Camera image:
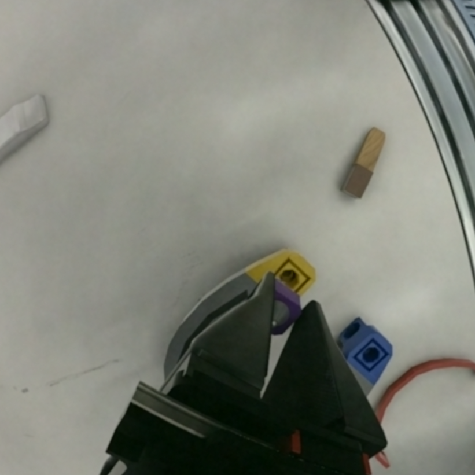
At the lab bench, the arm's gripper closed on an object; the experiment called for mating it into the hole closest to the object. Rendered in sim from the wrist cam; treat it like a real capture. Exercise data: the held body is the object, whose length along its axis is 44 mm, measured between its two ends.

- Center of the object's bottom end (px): [276, 281]
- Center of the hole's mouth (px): [289, 279]
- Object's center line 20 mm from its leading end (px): [275, 298]
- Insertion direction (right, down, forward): [-0.05, -0.25, 0.97]
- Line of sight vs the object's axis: 26°

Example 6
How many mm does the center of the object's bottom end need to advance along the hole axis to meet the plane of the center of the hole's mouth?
Unclear from nearly end-on: about 7 to 28 mm. A look from the side would settle it.

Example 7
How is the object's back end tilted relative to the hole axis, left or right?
Left

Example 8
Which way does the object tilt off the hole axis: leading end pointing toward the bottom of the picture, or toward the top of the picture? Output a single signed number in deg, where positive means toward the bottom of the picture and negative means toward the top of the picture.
-12

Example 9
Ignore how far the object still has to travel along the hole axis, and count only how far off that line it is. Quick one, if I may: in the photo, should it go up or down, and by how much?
Down, 3.8 mm

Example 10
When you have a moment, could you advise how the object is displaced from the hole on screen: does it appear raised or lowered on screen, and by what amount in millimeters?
Raised, 3.8 mm
